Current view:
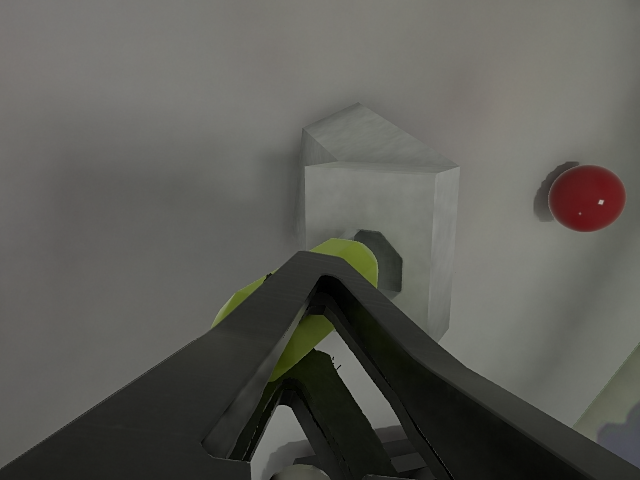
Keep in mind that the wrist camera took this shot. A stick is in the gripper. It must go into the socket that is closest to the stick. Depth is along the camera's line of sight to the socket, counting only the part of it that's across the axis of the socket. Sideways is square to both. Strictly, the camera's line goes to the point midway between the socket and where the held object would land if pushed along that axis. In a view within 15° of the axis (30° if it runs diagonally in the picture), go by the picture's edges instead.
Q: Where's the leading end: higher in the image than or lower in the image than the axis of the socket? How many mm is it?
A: Higher, 2.3 mm

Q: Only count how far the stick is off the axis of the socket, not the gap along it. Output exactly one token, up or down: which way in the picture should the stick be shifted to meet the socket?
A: down

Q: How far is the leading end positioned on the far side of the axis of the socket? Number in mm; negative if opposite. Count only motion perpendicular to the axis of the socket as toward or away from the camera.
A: +0.2

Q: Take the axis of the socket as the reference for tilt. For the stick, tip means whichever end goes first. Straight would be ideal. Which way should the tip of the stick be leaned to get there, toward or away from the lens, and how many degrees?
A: Away from the lens, 2.8°

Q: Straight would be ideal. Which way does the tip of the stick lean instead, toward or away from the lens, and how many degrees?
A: Toward the lens, 2.8°

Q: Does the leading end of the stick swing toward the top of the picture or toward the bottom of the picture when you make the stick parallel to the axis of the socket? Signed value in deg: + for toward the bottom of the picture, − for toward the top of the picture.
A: +3.3
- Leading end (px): (357, 263)
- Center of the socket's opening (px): (363, 269)
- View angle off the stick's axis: 34.3°
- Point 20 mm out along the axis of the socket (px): (328, 290)
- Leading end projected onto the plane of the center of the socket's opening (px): (358, 262)
